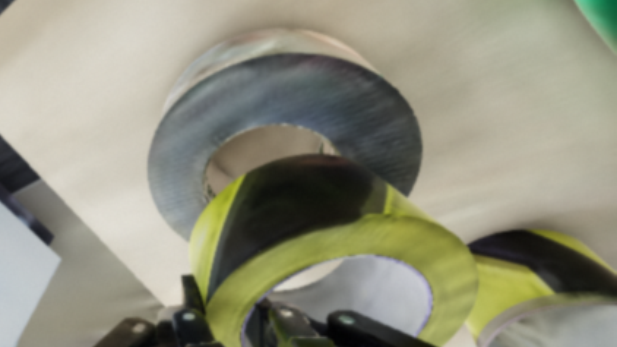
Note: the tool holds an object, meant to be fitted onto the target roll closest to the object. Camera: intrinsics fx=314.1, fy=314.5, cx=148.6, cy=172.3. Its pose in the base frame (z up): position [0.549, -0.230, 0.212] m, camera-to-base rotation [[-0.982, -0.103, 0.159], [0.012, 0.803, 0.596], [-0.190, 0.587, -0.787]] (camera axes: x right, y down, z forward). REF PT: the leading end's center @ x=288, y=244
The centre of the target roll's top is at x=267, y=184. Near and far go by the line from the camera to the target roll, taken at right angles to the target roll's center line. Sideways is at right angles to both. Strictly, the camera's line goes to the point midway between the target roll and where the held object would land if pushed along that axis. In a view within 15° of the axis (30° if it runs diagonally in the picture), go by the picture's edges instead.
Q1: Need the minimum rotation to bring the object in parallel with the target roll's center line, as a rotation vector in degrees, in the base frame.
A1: [-8, 11, 0]
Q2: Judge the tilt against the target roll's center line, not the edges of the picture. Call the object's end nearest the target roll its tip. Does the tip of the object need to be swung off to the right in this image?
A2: Yes.
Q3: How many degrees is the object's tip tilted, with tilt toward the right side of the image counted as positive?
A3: -13°
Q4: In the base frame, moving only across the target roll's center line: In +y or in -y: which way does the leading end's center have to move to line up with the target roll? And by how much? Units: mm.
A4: -y, 28.7 mm
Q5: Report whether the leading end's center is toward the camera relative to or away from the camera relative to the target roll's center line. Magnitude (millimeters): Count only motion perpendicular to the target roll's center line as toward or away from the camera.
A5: away, 32.3 mm
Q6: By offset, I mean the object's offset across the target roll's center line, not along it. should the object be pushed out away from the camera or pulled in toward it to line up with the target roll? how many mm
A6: pulled in toward the camera, 32.3 mm
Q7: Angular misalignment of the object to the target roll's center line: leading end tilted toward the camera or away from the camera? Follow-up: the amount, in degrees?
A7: away, 4°
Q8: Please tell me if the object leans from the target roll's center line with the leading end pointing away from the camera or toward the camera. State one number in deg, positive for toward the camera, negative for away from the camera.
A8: -4
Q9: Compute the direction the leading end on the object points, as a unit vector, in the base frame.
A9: [0.20, 0.14, -0.97]
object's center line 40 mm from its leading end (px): x=324, y=304
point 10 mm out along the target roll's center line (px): x=269, y=196
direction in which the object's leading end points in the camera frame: [-0.01, -0.48, 0.88]
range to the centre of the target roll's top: 18.6 cm
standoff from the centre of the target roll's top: 15.2 mm
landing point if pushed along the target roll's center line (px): x=284, y=224
